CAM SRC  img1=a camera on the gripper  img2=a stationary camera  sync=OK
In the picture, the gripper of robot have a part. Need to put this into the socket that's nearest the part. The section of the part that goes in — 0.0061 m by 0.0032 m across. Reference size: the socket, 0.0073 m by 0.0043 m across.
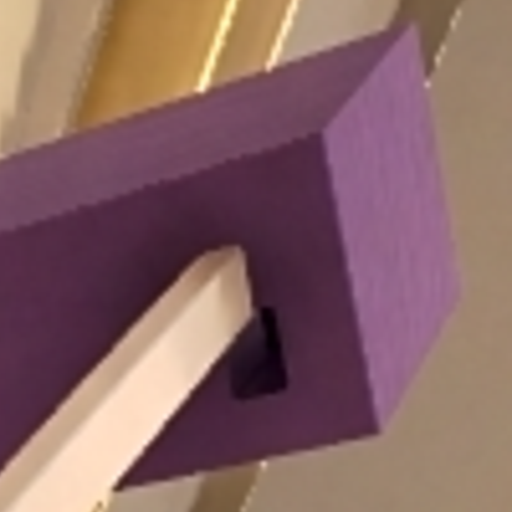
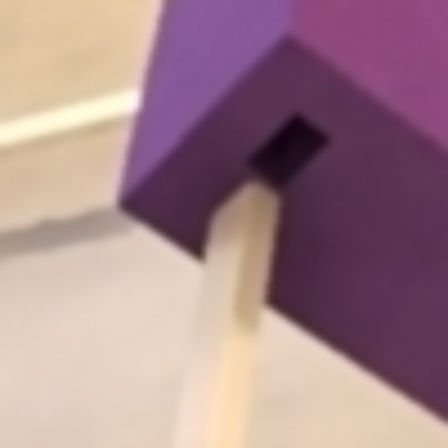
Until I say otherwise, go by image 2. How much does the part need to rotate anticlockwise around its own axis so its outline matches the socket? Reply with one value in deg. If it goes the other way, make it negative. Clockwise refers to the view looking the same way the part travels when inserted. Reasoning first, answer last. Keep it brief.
Across its leading end, its midline runs from (232, 198) to (259, 218)
Matched to the socket, that would run from (232, 198) to (260, 217)
So it's rolled about 1° clockwise
Answer: 1
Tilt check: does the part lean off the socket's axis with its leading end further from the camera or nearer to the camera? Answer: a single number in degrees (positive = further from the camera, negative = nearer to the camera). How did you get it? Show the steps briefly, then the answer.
Leading end at (246, 208)
20 mm back along its center line: (222, 362)
If it were straight, that would be at (225, 362)
The difference has a component of 1.1 px further from the camera
At about 9.21 px/mm, that's 1.1 / 9.21 = 0.1 mm
Its back end leans asin(0.1 / 20) = 0° that way
Answer: 0
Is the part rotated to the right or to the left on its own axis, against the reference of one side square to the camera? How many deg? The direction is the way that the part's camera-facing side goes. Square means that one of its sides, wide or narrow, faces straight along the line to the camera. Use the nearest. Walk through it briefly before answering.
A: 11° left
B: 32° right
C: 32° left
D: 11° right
Across its leading end, its midline runs from (232, 198) to (259, 218)
Square to the camera, that would run from (228, 205) to (263, 210)
So it's rolled about 32° to the right
Answer: B
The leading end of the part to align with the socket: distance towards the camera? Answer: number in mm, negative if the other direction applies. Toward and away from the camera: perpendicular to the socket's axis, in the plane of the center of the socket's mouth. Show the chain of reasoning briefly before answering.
Image 2: leading end at (246, 208), socket at (288, 150)
Image 1: leading end at (225, 285), socket at (253, 354)
Let g be the gap along the axis, d the offset away from image 2's camera, and s the offset to the right in image 2
s ≈ -3.0 mm
In image 2 it looks 5.4 mm out along the axis: 0.6 g + 0.8 d + 0.01 s = 5.4
In image 1 it looks -5.0 mm across the axis (right is positive): -0.98 d - 0.21 s = -5.0
Solving: g = 1.4 mm, d = 5.7 mm
Answer: 5.7
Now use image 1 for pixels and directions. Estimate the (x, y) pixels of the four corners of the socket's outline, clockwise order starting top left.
(216, 319), (273, 304), (290, 389), (234, 402)
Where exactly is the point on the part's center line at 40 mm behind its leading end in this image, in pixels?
(79, 466)
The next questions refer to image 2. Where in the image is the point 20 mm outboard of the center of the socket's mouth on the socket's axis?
(270, 301)
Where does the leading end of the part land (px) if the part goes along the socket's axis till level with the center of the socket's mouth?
(247, 198)
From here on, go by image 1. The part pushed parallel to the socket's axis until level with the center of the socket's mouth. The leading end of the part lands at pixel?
(230, 280)
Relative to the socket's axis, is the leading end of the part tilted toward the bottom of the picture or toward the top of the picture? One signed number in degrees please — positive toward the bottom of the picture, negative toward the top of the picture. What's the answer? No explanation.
1
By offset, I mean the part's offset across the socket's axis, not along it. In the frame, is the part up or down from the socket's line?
It's up from the line in the frame.
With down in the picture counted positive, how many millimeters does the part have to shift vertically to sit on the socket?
5.3 mm
